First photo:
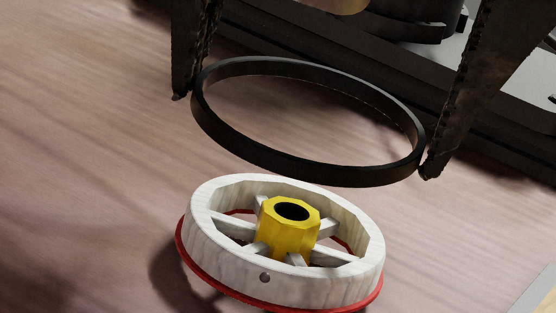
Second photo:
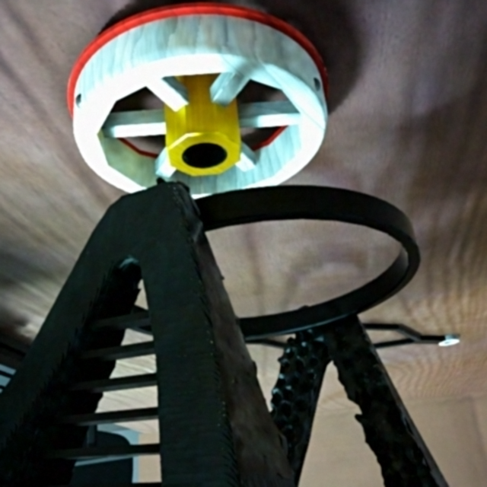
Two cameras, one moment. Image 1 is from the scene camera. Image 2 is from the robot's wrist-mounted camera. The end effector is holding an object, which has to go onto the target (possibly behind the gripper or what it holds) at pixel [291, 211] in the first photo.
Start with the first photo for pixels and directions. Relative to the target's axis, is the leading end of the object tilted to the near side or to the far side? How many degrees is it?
1.5° to the far side
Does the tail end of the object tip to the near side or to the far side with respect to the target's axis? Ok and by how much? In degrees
1.5° to the near side
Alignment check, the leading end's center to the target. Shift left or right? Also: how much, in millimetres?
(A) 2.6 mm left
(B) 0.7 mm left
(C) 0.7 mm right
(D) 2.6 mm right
D
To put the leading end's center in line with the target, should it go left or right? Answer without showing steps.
right
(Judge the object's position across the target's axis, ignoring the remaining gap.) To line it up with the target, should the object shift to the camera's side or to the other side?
the other side
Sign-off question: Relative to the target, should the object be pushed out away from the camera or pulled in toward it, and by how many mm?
Out away from the camera, 10.4 mm
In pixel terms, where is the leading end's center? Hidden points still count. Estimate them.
[306, 126]
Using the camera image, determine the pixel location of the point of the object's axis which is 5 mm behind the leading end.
[310, 112]
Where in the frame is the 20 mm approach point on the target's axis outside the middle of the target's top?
[306, 156]
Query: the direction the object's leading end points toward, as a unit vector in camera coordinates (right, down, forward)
[-0.24, 0.86, 0.45]
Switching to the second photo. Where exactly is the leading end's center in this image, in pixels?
[256, 268]
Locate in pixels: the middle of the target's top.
[204, 156]
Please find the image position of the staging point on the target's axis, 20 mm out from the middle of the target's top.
[209, 224]
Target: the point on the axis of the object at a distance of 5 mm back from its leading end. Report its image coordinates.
[259, 288]
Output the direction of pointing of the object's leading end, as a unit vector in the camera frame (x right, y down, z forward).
[-0.11, -0.89, 0.44]
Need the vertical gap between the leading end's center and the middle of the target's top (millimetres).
34.3
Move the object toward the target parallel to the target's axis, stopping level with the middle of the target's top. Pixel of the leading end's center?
[242, 145]
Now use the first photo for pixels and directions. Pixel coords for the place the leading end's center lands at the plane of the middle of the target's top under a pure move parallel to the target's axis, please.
[279, 223]
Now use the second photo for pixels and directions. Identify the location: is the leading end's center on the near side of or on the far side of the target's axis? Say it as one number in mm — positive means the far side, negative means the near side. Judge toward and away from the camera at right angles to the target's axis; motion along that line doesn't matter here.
-3.5
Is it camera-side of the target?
Yes.
